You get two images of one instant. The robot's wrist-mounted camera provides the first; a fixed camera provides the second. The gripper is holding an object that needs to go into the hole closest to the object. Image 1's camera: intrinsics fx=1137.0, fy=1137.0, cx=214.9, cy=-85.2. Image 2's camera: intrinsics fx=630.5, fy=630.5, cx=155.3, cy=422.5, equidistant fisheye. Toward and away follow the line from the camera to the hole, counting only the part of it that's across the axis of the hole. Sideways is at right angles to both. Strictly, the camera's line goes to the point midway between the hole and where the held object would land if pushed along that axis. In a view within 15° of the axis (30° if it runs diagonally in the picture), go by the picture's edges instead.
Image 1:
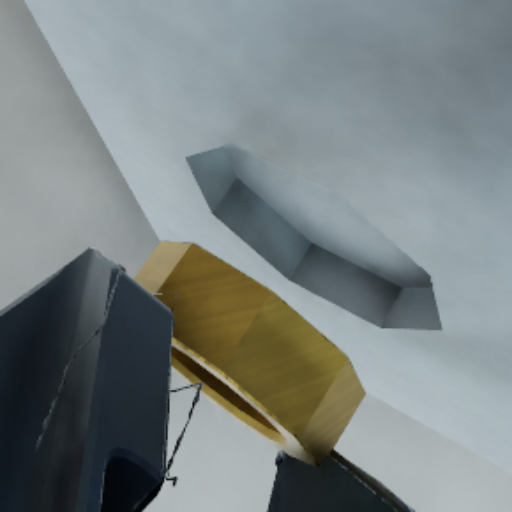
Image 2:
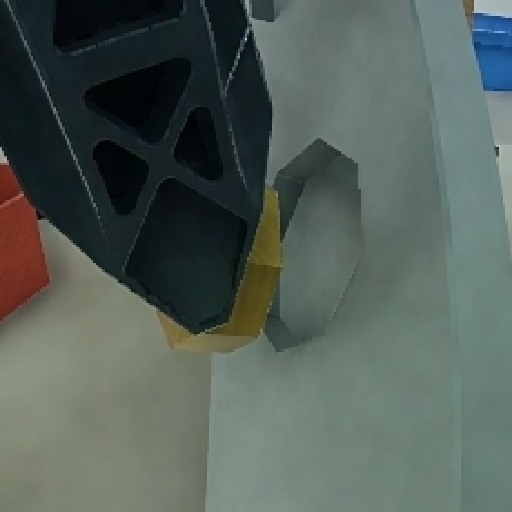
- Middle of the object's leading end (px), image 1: (262, 313)
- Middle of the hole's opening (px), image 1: (309, 241)
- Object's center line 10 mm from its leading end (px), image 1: (212, 387)
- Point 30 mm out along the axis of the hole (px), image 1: (164, 475)
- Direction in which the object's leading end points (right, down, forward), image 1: [0.58, -0.71, 0.41]
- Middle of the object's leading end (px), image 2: (242, 260)
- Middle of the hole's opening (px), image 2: (299, 244)
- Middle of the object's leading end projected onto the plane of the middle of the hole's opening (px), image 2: (292, 271)
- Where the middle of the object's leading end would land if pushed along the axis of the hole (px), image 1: (301, 250)
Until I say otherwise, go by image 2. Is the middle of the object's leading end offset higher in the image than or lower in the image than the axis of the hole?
Lower
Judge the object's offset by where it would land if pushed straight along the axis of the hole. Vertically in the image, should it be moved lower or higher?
Higher
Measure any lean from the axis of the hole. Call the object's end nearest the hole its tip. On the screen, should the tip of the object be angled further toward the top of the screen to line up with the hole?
No
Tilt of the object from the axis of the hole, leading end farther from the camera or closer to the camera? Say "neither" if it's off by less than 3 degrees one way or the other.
neither
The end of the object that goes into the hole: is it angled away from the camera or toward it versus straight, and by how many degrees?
Toward the camera, 2°
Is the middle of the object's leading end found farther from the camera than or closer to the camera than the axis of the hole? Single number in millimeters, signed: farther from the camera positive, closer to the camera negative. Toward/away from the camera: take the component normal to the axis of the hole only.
0.1
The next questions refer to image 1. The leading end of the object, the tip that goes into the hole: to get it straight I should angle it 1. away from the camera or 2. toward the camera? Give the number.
1
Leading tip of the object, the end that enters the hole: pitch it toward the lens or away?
Away
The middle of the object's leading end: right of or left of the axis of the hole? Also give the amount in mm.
Left, 0.3 mm
